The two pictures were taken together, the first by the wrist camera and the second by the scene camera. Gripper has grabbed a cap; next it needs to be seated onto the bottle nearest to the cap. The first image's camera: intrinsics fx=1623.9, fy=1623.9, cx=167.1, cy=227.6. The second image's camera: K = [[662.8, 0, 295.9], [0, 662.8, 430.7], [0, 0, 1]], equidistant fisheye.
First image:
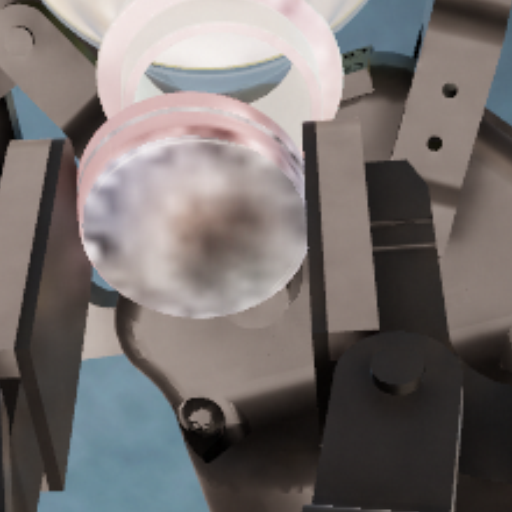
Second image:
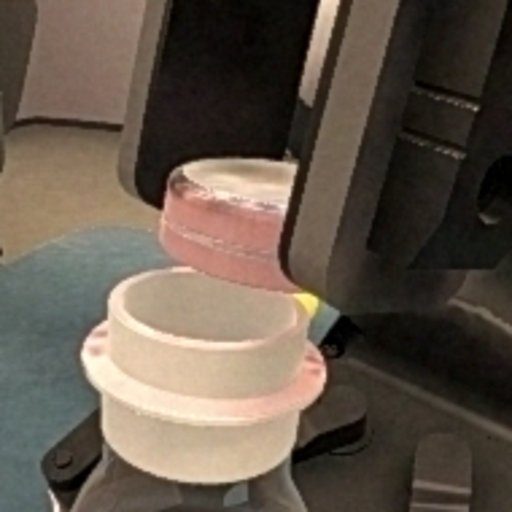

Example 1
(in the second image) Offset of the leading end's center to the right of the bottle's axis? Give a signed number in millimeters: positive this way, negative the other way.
7
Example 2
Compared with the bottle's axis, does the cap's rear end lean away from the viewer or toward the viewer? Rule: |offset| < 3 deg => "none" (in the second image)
none
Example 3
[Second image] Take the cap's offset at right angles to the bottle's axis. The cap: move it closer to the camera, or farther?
Closer
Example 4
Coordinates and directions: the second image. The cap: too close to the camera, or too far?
Too far
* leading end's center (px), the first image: (193, 190)
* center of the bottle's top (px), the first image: (222, 111)
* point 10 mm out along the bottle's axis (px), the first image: (220, 156)
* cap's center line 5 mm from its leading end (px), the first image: (191, 214)
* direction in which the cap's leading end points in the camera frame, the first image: [0.06, -0.59, 0.80]
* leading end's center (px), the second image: (278, 249)
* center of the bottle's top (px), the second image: (209, 301)
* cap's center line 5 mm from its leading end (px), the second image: (284, 209)
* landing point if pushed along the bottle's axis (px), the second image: (270, 305)
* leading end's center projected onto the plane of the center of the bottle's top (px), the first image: (195, 156)
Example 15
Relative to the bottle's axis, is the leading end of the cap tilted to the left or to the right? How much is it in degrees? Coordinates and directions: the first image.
right, 0.8 deg
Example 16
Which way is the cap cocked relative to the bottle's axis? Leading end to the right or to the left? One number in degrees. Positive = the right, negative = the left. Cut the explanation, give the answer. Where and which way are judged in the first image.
0.8
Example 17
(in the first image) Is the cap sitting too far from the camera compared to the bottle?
Yes
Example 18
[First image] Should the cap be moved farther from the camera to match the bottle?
No
